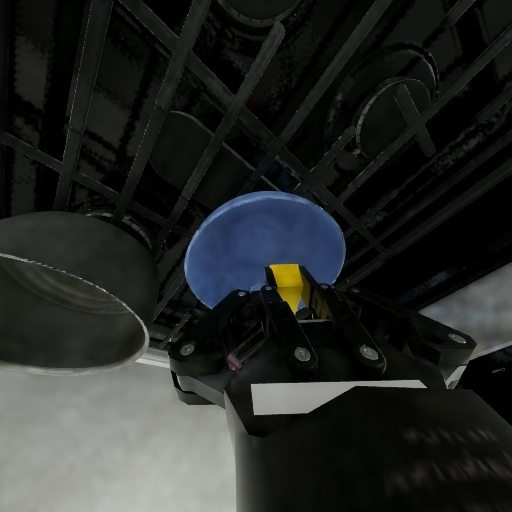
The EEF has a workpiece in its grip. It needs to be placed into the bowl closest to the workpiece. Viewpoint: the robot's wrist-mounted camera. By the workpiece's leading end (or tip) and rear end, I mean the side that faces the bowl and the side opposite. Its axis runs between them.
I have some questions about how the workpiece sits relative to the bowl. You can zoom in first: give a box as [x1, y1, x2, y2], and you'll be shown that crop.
[100, 70, 400, 370]
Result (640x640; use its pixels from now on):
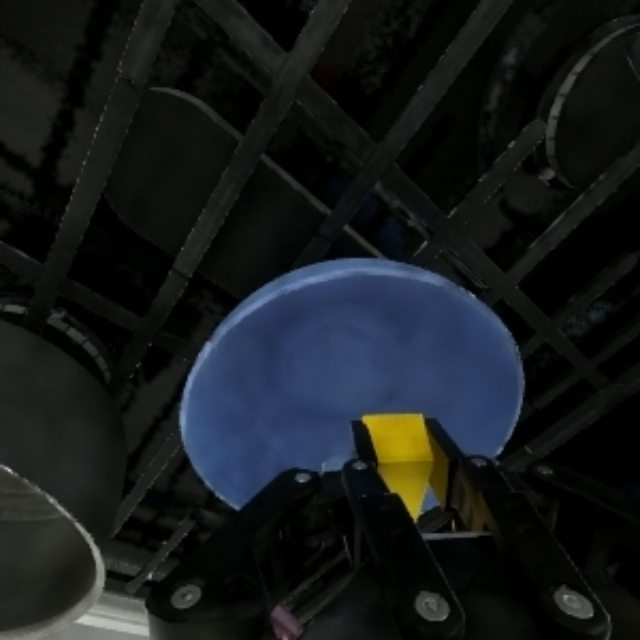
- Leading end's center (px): [382, 469]
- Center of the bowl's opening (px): [356, 434]
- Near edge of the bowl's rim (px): [317, 279]
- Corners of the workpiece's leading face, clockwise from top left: [362, 414], [422, 412], [397, 510], [352, 512]
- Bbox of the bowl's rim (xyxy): [186, 274, 518, 530]
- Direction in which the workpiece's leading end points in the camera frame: [-0.06, -0.69, 0.72]
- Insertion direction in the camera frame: [-0.09, -0.60, 0.79]
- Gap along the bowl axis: 13.0 mm
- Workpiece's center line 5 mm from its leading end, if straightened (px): [384, 476]
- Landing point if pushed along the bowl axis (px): [377, 450]
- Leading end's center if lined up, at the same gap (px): [360, 452]
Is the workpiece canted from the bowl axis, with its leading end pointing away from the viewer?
No
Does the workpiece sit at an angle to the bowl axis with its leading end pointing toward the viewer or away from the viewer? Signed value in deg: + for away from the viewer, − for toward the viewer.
-6
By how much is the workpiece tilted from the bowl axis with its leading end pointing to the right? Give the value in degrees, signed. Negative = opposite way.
3
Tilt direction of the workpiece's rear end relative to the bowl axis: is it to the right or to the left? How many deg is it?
Left, 3°
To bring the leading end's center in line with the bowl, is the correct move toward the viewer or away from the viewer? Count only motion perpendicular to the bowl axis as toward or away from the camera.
Toward
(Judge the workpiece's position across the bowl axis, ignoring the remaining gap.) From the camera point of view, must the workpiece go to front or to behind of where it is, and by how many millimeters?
To front, 15.2 mm
